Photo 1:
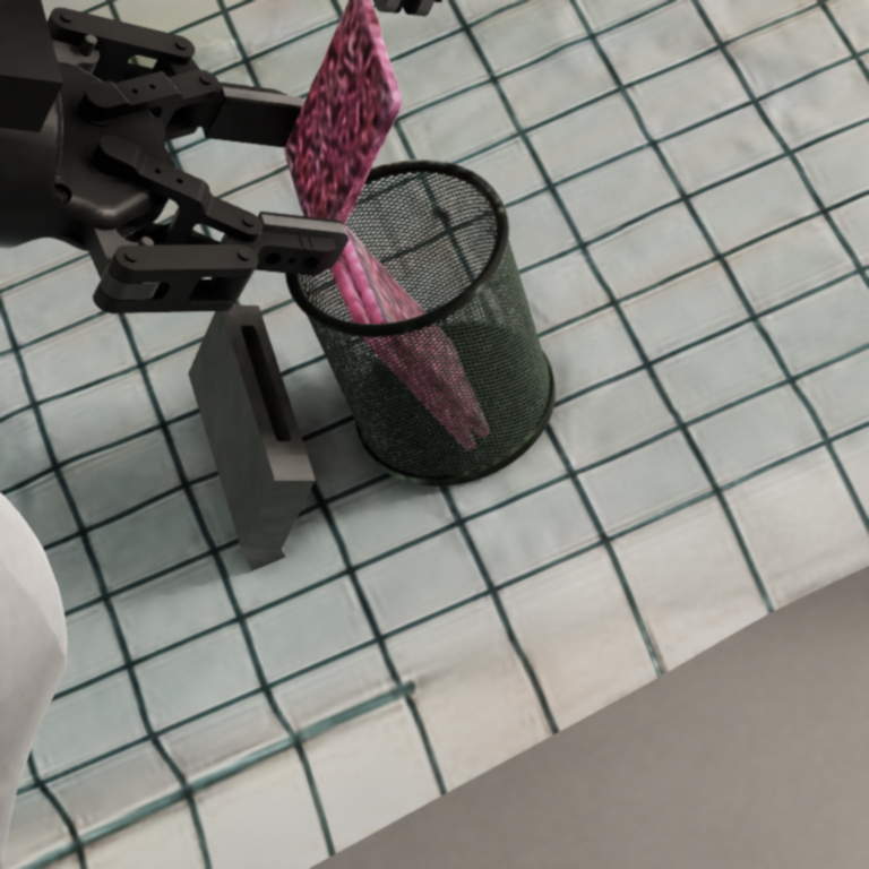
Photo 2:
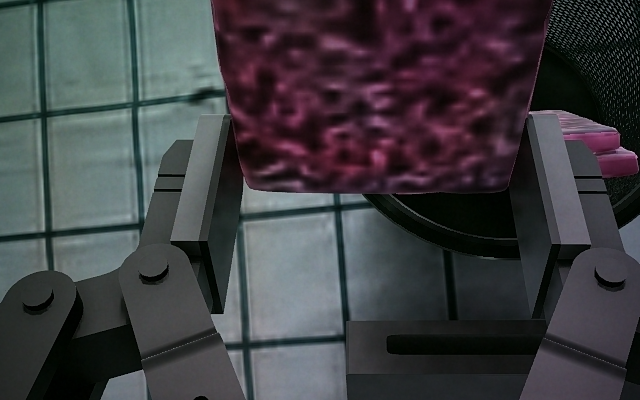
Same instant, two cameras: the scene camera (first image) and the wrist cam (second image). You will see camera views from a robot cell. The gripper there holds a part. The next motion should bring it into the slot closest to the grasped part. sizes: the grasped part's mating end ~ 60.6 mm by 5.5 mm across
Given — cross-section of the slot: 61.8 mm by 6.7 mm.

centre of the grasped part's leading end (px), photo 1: [304, 207]
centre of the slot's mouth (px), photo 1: [265, 382]
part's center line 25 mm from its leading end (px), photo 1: [324, 163]
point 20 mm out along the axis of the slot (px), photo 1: [280, 349]
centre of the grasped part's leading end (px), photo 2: [376, 188]
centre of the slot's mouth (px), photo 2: [493, 344]
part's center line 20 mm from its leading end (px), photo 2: [377, 126]
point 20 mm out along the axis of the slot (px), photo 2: [501, 308]
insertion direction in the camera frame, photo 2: [0.06, 0.63, 0.77]
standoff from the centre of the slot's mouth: 0.0664 m
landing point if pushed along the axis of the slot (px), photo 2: [376, 333]
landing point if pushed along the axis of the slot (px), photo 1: [254, 320]

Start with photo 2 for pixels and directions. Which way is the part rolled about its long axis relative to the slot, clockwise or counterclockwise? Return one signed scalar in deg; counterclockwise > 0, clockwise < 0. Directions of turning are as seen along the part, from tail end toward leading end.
-1

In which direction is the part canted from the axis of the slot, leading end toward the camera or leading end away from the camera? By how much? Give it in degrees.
0°

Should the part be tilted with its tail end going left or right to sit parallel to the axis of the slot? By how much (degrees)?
1° left

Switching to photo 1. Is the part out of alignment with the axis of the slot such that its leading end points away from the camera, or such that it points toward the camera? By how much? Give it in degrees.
1° away

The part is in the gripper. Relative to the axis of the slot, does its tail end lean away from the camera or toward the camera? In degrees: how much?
1° toward

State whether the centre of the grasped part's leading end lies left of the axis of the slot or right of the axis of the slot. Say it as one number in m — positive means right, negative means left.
-0.0146

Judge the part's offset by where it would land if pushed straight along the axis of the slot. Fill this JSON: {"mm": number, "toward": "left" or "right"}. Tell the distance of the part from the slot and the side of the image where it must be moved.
{"mm": 14.6, "toward": "right"}

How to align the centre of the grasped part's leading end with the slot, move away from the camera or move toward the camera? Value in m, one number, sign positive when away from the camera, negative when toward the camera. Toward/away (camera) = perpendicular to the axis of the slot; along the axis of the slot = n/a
-0.0304

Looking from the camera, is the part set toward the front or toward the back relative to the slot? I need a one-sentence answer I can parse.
It is set toward the back.
